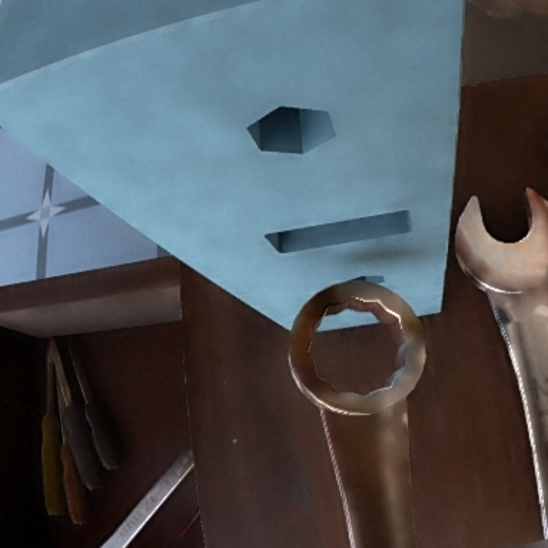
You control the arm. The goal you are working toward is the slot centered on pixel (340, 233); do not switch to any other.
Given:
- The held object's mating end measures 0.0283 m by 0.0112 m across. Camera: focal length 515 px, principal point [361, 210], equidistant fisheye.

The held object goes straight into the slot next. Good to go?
No. Twist the held object 15.4 degrees anticlockwise, as seen from its back end. Move the held object 14.7 mm nearer to the camera. Then guide it straight in.
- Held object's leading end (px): [347, 286]
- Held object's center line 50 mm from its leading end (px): [377, 505]
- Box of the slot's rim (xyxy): [262, 209, 413, 253]
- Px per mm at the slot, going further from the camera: 1.7
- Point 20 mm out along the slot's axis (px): [353, 327]
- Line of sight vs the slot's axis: 69.1 degrees
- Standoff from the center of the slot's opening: 7.6 mm
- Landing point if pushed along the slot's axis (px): [343, 255]
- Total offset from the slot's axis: 14.7 mm
